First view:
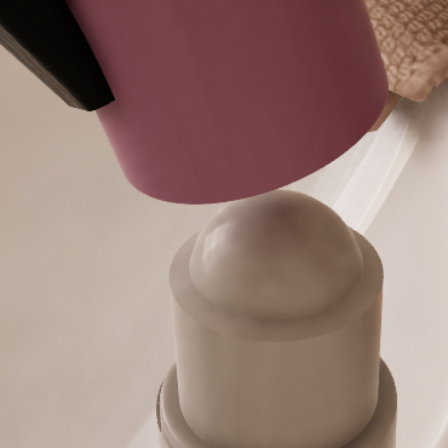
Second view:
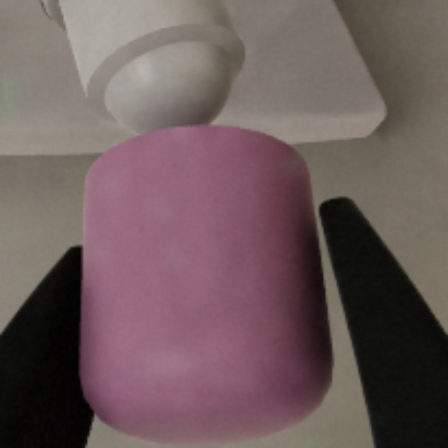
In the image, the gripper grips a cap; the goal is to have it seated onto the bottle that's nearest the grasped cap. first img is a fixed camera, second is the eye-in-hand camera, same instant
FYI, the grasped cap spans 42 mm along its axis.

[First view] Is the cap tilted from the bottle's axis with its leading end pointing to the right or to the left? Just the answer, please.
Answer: right

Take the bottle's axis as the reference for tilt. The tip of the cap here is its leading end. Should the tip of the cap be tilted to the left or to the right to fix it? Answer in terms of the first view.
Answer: The tip should be tilted to the left.

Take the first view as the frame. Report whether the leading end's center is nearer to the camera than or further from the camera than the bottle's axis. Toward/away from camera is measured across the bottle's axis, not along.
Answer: further

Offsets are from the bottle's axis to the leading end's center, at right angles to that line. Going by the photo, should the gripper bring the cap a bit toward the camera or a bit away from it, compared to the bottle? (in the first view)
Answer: A bit toward the camera, 2.0 mm.
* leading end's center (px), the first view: (253, 119)
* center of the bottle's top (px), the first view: (275, 205)
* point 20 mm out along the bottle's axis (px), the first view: (273, 75)
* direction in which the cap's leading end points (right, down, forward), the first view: [0.27, 0.75, 0.61]
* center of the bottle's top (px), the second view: (186, 128)
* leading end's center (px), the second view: (197, 186)
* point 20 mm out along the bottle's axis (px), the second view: (224, 227)
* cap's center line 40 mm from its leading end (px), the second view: (209, 423)
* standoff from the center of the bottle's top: 12.5 mm
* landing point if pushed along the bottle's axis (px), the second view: (174, 124)
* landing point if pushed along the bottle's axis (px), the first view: (255, 198)

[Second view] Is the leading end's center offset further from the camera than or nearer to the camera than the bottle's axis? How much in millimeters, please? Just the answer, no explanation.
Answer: nearer, 2.8 mm

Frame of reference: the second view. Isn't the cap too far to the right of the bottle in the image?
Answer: No

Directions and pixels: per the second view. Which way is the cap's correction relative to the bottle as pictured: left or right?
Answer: Right
